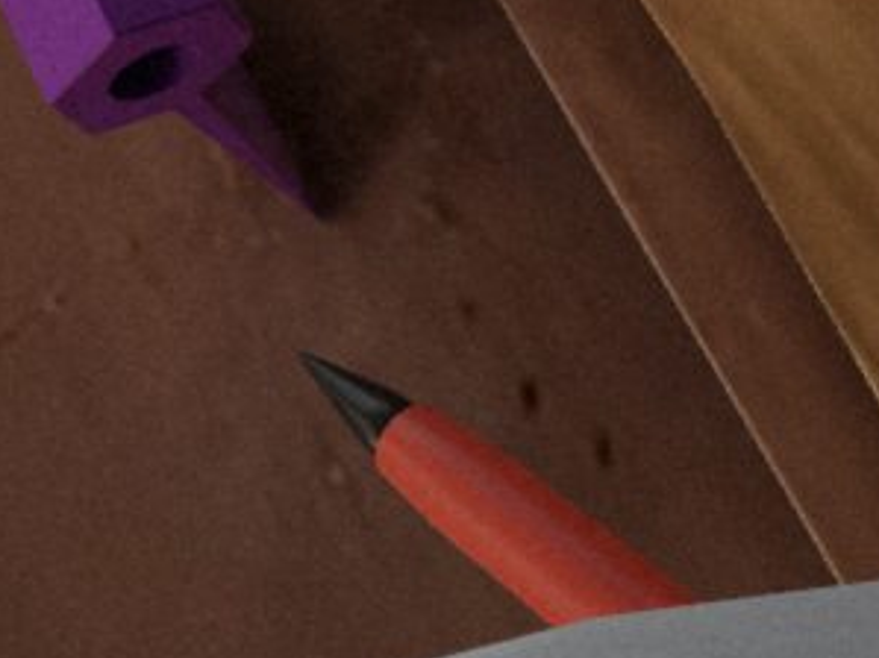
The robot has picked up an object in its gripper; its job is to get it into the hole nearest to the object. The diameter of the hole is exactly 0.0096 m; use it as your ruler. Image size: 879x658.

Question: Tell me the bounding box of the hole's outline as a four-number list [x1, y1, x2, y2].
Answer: [109, 44, 199, 100]

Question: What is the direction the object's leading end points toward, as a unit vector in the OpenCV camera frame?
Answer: [-0.66, -0.47, 0.59]

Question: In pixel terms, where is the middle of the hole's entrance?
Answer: (154, 72)

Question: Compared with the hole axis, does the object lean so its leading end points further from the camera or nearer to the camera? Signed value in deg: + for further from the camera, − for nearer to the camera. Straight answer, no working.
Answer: 18

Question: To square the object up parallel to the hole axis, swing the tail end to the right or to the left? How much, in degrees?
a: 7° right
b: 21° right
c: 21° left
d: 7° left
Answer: c

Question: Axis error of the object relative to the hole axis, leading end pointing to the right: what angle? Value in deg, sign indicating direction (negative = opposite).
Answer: -21

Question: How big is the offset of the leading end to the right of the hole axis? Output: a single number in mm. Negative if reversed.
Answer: 0

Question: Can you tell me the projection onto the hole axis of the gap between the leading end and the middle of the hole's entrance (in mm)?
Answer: 32 mm

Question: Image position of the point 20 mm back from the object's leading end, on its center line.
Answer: (452, 476)

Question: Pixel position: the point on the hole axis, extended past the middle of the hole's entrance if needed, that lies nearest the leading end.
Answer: (294, 352)

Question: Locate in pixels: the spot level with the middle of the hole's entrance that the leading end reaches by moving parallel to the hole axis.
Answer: (160, 76)
